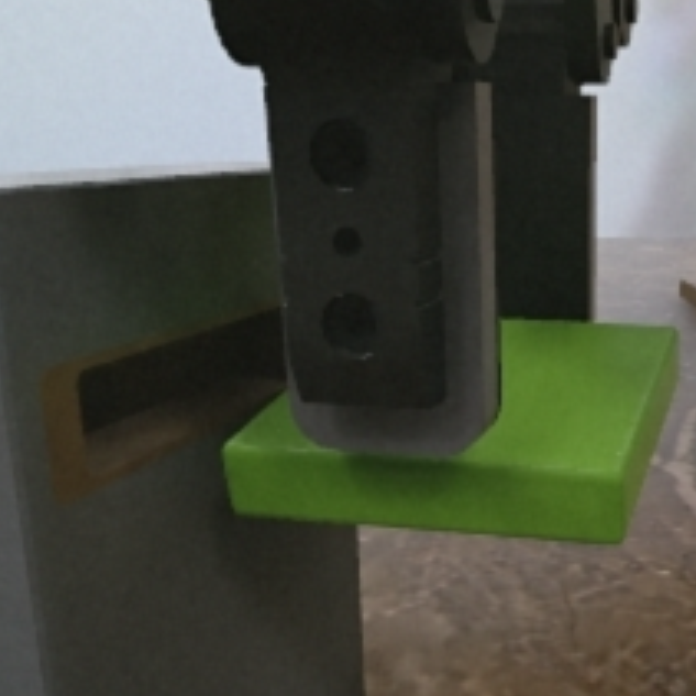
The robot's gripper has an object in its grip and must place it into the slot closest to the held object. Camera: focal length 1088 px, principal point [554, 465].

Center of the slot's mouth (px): [208, 377]
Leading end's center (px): [308, 401]
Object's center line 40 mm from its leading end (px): [591, 419]
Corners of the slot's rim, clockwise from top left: [75, 372], [296, 301], [300, 380], [88, 481]
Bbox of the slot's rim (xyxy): [75, 301, 300, 481]
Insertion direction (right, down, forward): [-0.97, -0.08, 0.22]
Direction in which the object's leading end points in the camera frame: [-0.97, -0.07, 0.22]
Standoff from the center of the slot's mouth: 0.7 cm
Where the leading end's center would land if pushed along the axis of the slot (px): [259, 397]

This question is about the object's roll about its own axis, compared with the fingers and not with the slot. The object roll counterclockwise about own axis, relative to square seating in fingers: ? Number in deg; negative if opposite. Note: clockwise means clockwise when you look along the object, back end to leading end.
10

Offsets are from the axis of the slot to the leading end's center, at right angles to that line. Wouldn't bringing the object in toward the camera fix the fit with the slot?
Yes

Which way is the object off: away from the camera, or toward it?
away

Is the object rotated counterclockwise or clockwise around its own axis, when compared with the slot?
Counterclockwise

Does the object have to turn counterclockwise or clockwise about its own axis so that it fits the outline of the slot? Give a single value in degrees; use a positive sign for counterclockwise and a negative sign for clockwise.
-10

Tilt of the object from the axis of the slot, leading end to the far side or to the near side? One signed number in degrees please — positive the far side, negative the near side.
0
